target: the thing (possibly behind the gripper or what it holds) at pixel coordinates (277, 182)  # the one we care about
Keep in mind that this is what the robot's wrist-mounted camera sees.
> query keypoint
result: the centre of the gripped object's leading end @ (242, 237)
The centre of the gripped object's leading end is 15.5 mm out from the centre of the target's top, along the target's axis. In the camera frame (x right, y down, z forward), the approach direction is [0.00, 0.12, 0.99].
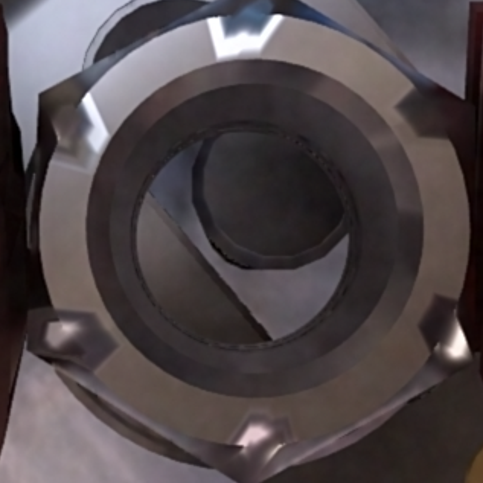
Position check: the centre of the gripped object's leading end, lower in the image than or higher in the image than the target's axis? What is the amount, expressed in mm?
Lower, 5.0 mm
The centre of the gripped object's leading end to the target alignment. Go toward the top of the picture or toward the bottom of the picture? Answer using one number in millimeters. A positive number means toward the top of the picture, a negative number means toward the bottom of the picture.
5.0
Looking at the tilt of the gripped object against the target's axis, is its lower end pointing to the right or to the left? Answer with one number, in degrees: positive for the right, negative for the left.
-1
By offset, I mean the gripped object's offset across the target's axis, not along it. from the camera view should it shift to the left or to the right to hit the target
to the right
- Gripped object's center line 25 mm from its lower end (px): (255, 225)
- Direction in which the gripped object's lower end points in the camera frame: [-0.01, 0.12, 0.99]
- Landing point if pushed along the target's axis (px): (239, 242)
